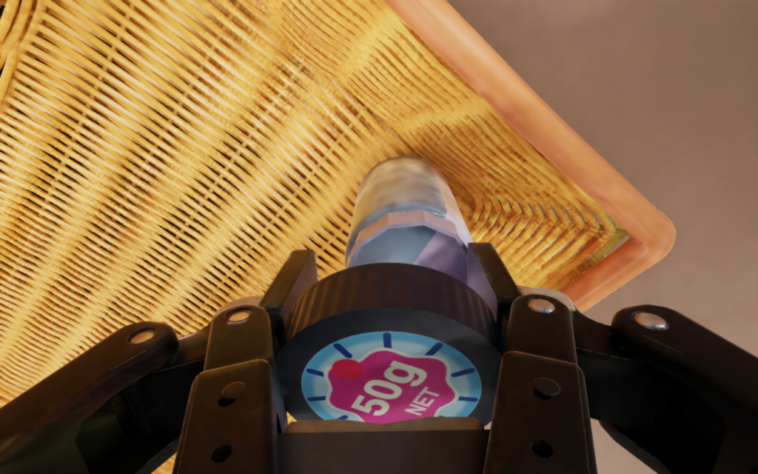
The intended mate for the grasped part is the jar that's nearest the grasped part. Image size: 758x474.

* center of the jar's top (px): [411, 281]
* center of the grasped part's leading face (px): [390, 343]
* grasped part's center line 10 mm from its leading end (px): [390, 378]
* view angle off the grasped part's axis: 50.1°
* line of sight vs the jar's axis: 33.7°
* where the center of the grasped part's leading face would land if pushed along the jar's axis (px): [390, 266]
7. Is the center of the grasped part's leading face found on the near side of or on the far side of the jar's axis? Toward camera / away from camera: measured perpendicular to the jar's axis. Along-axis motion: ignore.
near side
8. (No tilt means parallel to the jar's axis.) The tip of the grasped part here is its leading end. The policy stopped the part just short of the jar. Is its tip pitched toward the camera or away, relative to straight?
Its tip is pitched toward the camera.
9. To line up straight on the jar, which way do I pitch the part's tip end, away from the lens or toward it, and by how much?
Away from the lens, 7.4°
